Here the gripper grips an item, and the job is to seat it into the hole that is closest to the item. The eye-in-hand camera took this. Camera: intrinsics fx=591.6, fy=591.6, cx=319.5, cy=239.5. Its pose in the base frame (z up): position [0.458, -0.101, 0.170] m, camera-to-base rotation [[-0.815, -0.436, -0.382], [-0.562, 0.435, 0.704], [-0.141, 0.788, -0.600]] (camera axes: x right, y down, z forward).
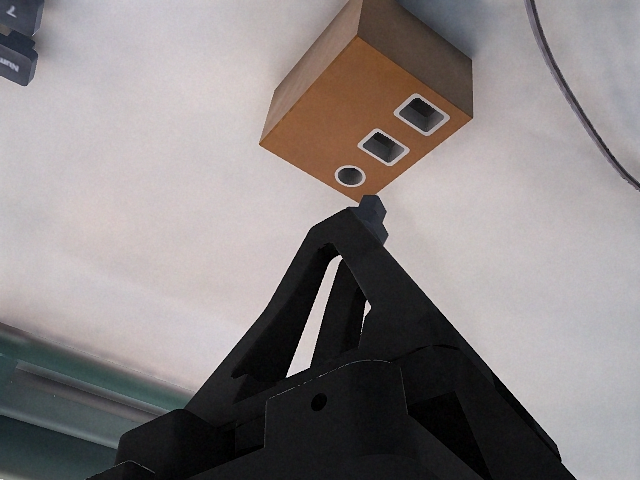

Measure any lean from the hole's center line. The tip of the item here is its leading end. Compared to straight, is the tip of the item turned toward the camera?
Yes
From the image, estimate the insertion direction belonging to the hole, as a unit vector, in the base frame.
[0.00, 0.00, -1.00]
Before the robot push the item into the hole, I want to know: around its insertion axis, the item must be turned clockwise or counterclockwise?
Counterclockwise
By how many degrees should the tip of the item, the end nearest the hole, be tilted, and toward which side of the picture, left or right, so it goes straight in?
13° to the left
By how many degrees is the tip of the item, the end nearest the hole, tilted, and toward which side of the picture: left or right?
13° to the right
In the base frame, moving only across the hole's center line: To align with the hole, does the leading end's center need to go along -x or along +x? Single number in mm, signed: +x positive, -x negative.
+2.0
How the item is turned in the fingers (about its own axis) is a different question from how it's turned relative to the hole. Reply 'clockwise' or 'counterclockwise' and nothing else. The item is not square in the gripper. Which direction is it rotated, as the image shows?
clockwise
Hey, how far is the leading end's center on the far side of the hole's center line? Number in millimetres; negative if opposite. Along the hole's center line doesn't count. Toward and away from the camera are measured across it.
+4.5
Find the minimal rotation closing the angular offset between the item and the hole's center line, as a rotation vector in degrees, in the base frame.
[13, -7, 0]
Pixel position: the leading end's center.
(374, 203)
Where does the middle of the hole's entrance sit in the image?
(383, 147)
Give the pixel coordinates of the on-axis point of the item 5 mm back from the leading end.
(369, 216)
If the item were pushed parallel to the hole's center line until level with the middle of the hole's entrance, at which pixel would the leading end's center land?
(380, 157)
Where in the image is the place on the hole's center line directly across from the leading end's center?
(378, 194)
